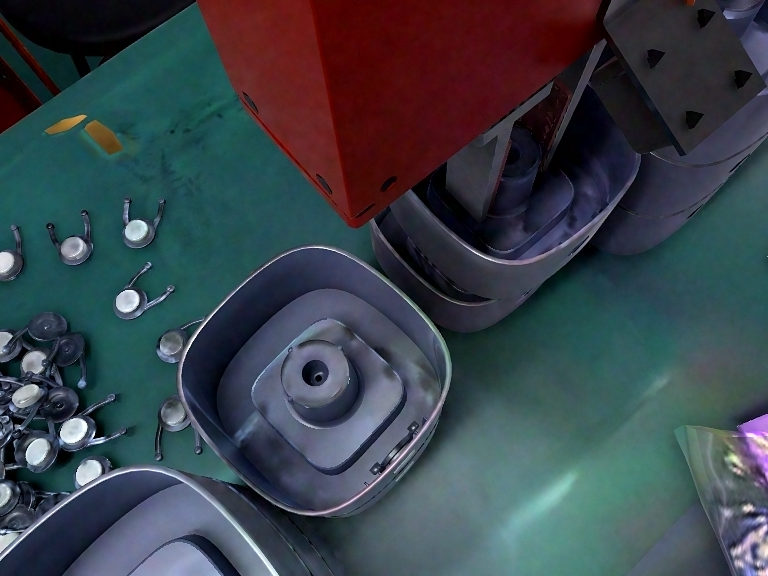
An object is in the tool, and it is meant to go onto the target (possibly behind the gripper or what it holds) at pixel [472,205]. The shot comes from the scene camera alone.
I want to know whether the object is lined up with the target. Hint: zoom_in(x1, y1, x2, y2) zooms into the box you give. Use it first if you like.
zoom_in(240, 0, 650, 410)
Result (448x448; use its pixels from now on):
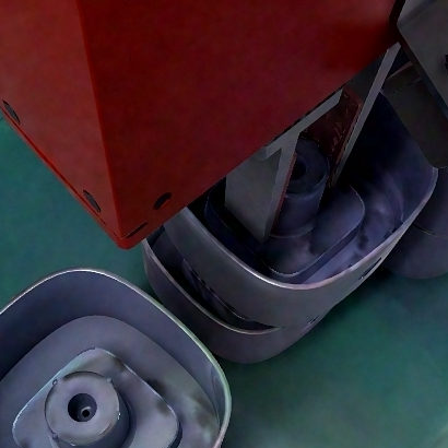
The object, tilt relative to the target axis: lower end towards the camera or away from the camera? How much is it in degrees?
2° away
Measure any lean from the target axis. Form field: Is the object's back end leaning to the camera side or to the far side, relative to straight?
The back end leans 2° to the camera side.
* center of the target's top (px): [253, 224]
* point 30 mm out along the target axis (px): [261, 186]
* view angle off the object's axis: 27°
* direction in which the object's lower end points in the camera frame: [0.03, 0.31, 0.95]
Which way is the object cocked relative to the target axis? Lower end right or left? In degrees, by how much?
1° left
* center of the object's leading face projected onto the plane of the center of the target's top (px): [275, 225]
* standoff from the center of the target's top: 8.5 mm
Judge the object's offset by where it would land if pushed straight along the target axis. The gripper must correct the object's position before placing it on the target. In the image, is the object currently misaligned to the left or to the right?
To the right
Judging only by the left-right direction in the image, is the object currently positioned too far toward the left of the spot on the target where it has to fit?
No
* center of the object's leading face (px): [278, 215]
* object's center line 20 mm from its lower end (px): [286, 190]
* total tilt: 2°
